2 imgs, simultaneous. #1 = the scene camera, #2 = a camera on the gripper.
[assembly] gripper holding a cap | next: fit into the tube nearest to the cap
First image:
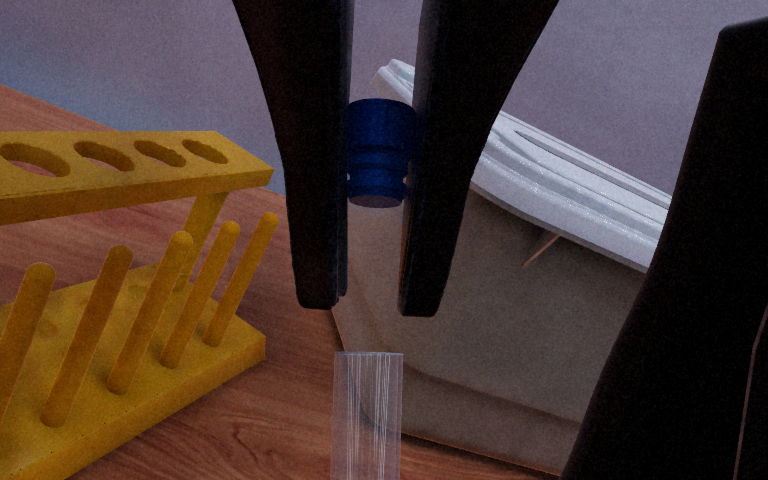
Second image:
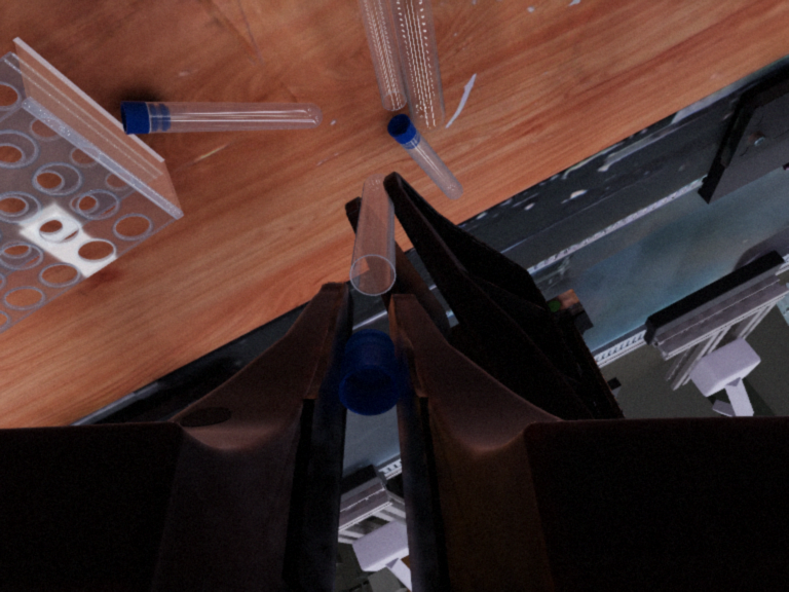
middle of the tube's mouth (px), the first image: (368, 353)
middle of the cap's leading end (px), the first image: (375, 201)
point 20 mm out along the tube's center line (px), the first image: (372, 241)
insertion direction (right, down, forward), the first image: [-0.03, 0.98, -0.19]
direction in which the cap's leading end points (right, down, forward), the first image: [-0.05, 0.98, -0.19]
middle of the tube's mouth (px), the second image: (372, 275)
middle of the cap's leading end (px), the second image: (370, 345)
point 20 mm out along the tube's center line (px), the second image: (370, 313)
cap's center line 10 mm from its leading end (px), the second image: (369, 371)
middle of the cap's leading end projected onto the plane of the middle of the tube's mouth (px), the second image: (373, 291)
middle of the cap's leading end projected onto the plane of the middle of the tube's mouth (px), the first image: (370, 352)
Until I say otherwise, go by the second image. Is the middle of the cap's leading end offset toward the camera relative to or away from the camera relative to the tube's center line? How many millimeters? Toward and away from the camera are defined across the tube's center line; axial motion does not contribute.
4.8 mm away
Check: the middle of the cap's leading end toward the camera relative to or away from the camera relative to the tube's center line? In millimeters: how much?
4.8 mm away
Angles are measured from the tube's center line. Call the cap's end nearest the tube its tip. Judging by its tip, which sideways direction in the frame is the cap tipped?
Left
